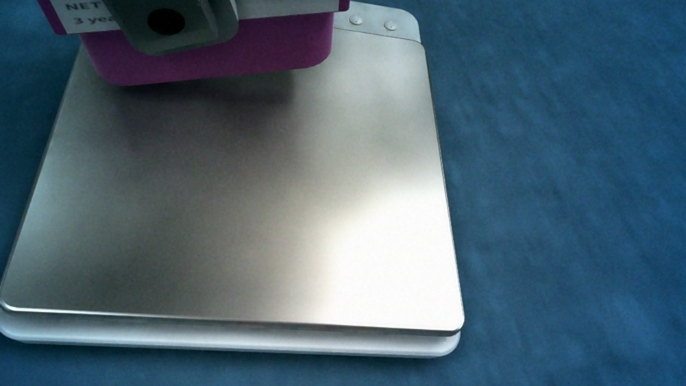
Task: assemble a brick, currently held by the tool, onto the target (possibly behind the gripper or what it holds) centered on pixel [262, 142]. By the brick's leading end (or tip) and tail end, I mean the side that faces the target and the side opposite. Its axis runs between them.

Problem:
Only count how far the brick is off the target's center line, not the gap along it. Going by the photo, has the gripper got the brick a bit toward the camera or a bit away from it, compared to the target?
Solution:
A bit away from the camera, 23.6 mm.
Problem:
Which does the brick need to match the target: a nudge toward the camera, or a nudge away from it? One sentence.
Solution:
It needs a nudge toward the camera.
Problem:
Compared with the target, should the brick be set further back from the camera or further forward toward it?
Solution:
Further forward
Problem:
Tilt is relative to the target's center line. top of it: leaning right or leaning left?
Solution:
left
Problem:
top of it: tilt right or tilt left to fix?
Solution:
right
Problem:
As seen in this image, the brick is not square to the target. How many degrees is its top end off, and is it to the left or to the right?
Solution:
8 degrees, to the left
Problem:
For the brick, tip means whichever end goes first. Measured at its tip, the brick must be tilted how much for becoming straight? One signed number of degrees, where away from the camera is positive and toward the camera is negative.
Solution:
-5°
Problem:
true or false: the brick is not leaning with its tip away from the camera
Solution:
false
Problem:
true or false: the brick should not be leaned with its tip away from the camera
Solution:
true
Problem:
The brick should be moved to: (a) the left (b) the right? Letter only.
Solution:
b
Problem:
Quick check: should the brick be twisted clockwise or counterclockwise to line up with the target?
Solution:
clockwise
